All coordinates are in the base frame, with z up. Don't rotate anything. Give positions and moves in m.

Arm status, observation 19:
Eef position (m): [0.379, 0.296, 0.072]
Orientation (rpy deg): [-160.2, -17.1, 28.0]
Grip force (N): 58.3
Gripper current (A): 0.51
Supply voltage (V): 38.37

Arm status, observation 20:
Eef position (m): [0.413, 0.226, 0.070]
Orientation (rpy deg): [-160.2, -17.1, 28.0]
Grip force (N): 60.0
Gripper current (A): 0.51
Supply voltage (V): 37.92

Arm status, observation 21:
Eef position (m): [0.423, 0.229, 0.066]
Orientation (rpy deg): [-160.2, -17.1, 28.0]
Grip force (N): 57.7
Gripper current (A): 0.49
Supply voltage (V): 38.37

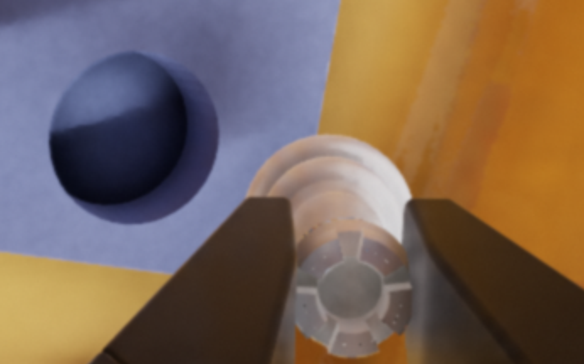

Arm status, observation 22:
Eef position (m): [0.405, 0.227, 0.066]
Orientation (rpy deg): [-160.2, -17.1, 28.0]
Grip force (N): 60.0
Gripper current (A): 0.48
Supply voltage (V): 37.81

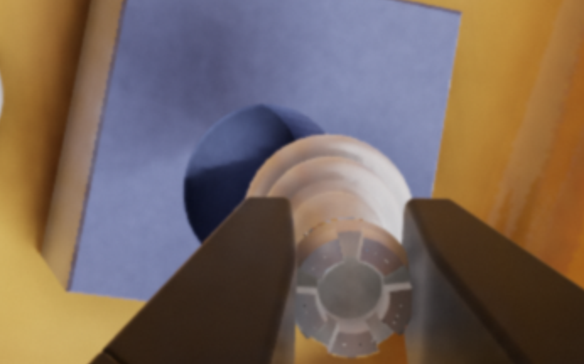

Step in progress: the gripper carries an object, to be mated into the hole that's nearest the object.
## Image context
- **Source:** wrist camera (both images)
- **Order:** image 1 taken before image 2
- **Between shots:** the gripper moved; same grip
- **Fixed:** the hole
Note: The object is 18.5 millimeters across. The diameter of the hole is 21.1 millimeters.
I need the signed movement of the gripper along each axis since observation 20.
[-0.008, 0.001, -0.004]
